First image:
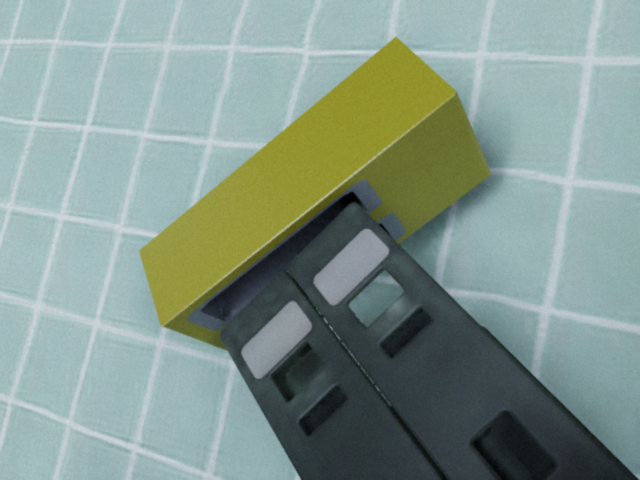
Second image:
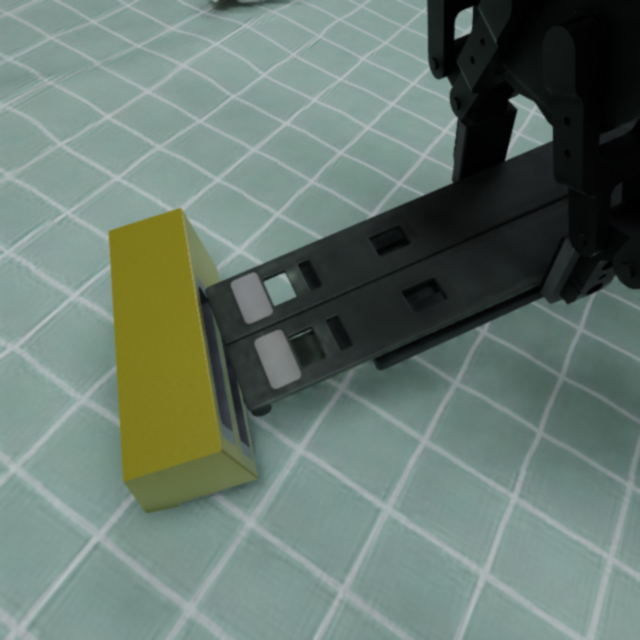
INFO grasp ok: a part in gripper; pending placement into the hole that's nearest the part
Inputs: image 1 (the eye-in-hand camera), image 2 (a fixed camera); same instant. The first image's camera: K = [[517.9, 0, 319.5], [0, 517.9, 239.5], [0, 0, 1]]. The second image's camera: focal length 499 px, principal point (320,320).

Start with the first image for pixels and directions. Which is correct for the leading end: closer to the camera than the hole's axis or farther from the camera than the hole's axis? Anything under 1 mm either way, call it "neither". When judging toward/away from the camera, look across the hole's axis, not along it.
neither

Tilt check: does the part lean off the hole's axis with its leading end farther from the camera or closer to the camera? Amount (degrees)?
farther, 1 degree

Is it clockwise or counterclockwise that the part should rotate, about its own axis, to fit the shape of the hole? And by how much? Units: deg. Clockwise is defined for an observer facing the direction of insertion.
clockwise, 1 degree

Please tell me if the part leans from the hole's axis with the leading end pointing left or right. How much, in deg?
left, 8 degrees
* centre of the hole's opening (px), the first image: (284,260)
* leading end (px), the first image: (291,272)
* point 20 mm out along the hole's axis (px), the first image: (308,307)
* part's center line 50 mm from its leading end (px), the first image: (387,397)
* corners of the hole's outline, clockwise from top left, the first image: (198,310), (351,189), (369,210), (225,322)
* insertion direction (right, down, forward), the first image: [-0.41, -0.69, 0.60]
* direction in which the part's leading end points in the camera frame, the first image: [-0.53, -0.61, 0.60]
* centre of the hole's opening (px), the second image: (214,355)
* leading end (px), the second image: (228,350)
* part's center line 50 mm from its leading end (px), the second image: (341,301)
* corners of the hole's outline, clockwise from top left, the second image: (197,284), (209,301), (233,433), (221,422)
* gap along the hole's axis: 5.6 mm
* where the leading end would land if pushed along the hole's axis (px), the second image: (214,354)
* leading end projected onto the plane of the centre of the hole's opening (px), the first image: (285,259)

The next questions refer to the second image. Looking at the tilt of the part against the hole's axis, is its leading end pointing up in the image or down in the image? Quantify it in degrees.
down, 6 degrees

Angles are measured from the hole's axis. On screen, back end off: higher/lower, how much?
Higher, 6°

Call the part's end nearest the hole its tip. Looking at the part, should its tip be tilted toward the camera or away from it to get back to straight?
away

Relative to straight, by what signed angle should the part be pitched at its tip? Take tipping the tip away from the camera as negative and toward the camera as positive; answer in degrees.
-5°
